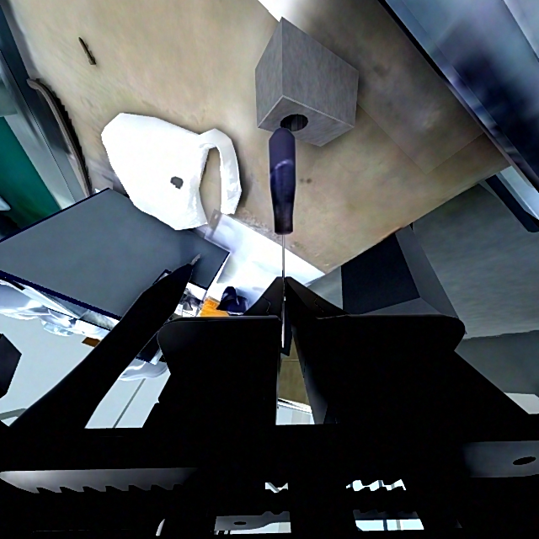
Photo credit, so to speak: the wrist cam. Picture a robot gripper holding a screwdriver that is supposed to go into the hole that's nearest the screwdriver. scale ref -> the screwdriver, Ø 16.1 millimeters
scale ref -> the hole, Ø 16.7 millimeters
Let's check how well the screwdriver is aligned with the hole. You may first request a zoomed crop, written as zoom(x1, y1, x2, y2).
zoom(190, 80, 350, 240)
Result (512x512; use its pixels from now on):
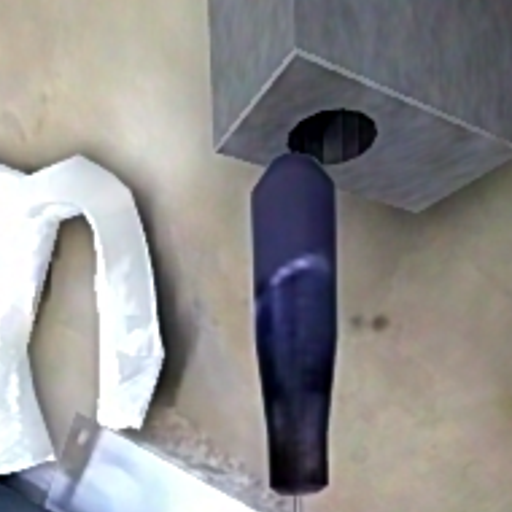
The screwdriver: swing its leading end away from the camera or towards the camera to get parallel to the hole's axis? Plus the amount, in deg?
Towards, 4.2°
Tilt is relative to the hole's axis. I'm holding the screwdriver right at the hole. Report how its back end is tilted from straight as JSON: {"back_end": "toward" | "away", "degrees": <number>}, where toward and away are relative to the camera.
{"back_end": "toward", "degrees": 4.2}
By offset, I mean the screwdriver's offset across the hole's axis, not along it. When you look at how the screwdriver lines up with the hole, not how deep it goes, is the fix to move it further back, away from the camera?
Yes
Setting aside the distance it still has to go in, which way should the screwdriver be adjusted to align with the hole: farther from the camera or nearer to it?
Farther
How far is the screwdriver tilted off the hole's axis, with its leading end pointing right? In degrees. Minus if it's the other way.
-0.4
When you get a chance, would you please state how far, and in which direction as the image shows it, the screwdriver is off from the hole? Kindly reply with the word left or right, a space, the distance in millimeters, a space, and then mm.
left 7.0 mm
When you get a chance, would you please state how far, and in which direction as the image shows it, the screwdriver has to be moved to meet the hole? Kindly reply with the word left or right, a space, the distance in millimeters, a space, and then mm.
right 7.0 mm
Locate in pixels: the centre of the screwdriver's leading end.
x=293, y=170
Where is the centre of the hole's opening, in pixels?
x=331, y=139
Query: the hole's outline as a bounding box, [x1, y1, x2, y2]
[287, 109, 377, 165]
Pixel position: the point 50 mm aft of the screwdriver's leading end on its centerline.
x=297, y=456
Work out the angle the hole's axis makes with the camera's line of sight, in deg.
62.4°
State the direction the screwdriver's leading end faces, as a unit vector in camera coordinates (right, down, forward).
[-0.03, -0.99, -0.16]
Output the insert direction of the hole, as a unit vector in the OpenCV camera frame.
[-0.03, -0.97, -0.23]
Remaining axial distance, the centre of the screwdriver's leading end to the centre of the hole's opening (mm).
6.6 mm
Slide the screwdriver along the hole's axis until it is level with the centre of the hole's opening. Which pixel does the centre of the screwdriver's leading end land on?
x=292, y=126
